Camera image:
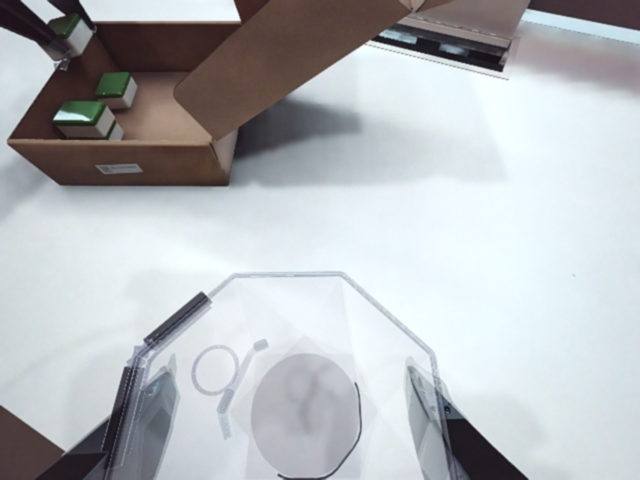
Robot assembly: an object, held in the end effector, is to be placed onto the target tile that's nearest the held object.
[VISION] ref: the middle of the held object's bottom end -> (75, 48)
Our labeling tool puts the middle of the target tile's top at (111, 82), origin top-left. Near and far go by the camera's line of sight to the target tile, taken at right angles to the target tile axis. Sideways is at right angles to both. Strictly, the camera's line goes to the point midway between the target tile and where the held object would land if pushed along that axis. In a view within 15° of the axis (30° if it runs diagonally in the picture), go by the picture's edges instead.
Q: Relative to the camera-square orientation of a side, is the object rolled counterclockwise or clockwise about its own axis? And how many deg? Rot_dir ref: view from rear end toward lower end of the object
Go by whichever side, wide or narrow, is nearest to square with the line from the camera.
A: clockwise, 35 degrees
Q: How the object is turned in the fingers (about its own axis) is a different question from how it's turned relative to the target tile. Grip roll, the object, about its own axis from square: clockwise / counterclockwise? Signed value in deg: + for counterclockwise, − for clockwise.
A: 13
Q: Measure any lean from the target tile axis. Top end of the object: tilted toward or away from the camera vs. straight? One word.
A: away
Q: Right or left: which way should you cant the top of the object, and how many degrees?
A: Right, 6 degrees
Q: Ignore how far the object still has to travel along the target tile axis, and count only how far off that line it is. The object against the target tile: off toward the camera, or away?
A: toward the camera
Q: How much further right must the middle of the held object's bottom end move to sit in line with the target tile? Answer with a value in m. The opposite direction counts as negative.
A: 0.0112
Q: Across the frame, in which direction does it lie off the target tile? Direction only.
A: left
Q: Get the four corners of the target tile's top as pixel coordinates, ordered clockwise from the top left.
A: (103, 72), (129, 71), (120, 93), (92, 94)
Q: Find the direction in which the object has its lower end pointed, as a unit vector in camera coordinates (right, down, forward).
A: [0.17, 0.49, 0.85]
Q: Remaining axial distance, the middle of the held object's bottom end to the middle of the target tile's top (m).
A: 0.0479 m
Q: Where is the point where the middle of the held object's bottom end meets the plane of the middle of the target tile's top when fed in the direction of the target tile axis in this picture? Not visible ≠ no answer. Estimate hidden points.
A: (104, 89)
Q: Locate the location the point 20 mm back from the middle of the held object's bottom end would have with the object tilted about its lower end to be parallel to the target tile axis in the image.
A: (60, 27)
